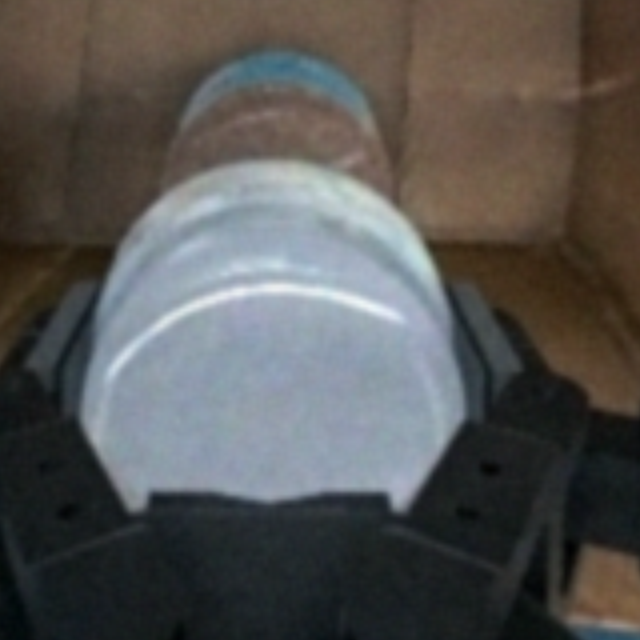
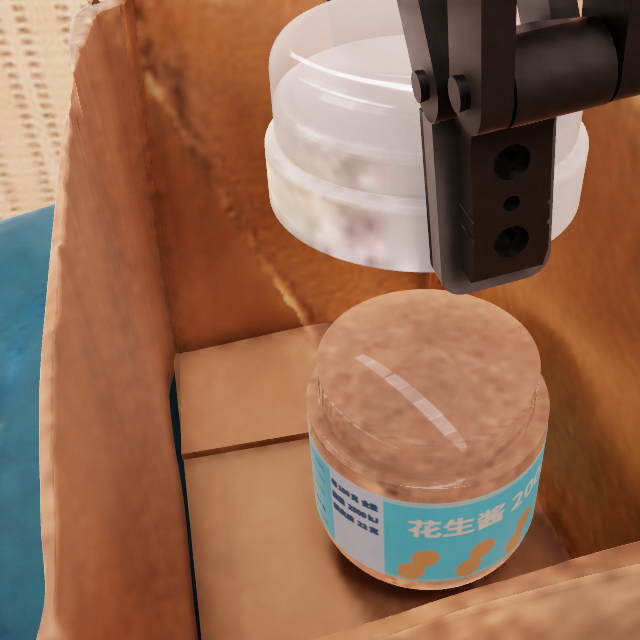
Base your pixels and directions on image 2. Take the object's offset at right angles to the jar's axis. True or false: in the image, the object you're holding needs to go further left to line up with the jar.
False
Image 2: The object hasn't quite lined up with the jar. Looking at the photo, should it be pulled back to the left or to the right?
It should be pulled back to the right.
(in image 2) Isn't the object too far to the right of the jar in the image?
No
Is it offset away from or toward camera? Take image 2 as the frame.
Toward
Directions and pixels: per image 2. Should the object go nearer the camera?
No
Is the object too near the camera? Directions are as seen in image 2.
Yes
